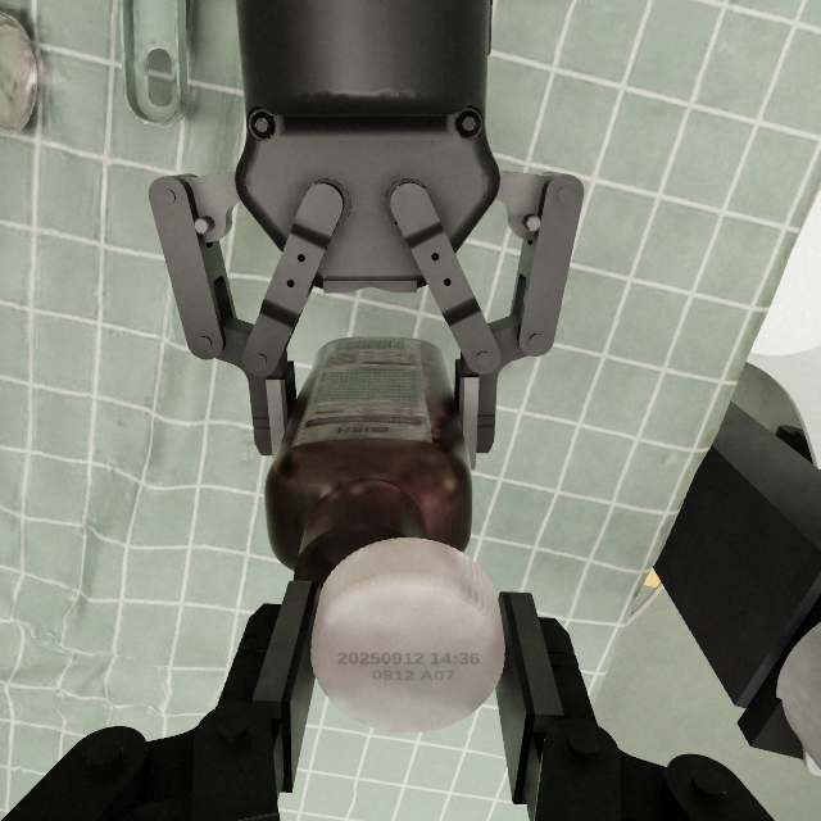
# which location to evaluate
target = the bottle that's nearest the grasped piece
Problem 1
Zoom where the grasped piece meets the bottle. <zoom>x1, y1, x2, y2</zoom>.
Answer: <zoom>260, 370, 680, 790</zoom>
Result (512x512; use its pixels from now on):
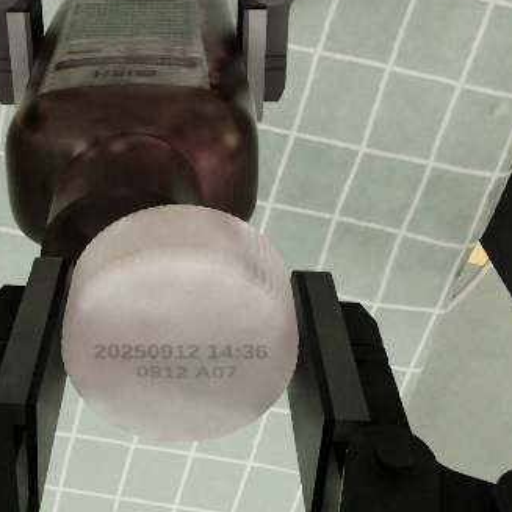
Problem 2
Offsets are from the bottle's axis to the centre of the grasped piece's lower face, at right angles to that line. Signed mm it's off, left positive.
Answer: -11.2 mm
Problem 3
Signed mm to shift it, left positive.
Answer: 11.2 mm
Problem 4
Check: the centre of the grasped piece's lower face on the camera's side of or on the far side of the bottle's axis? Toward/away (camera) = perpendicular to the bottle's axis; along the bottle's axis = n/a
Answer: camera's side
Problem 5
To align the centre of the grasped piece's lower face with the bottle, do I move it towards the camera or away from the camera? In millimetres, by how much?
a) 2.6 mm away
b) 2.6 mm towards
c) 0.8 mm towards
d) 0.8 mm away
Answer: a
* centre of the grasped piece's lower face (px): (180, 298)
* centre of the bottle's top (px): (124, 260)
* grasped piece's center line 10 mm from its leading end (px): (180, 334)
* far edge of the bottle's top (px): (123, 328)
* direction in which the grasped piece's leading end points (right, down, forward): [0.01, -0.37, 0.93]
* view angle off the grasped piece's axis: 38°
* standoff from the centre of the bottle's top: 14.7 mm
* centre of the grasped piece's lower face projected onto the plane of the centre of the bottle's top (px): (180, 251)
